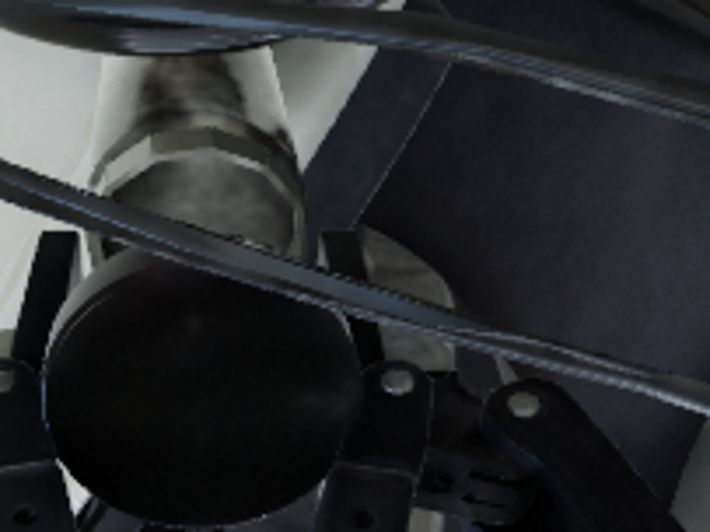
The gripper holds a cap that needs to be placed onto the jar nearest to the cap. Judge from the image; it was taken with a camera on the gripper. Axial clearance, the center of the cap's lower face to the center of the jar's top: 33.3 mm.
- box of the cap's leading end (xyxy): [47, 230, 352, 489]
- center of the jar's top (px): (197, 245)
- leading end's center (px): (200, 369)
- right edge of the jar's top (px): (308, 239)
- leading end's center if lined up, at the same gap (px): (202, 369)
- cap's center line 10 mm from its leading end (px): (201, 405)
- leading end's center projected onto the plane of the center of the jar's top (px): (194, 245)
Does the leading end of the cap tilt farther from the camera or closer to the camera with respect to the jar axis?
farther
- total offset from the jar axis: 0 mm
